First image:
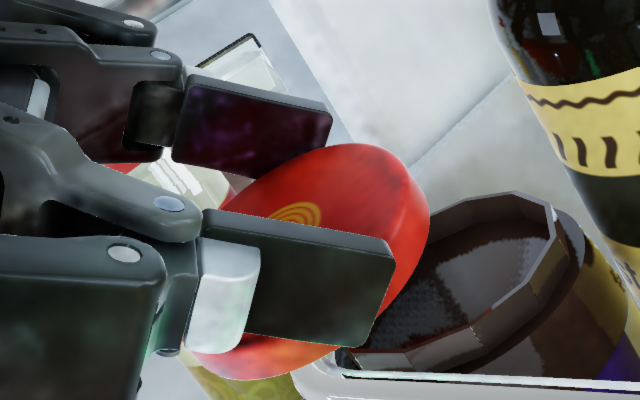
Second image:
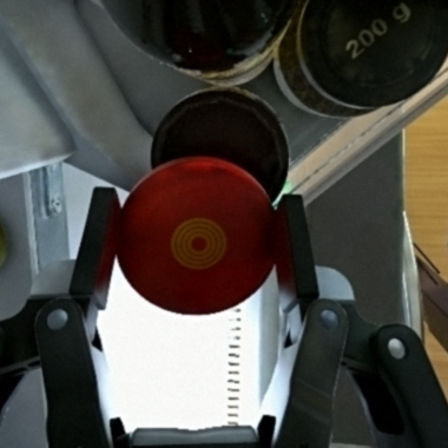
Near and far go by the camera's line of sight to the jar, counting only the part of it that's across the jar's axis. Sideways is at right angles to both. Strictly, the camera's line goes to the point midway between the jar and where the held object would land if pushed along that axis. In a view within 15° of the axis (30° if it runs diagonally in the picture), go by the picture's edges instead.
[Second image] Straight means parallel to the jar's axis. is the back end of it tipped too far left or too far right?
right
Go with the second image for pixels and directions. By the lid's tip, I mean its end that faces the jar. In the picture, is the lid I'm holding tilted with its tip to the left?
Yes
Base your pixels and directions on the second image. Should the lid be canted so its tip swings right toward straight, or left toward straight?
Right
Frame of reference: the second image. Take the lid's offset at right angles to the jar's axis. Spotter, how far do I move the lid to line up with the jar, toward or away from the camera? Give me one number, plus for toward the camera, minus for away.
+26 mm
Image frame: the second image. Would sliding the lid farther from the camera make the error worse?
Yes
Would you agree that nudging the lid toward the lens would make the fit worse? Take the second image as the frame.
No
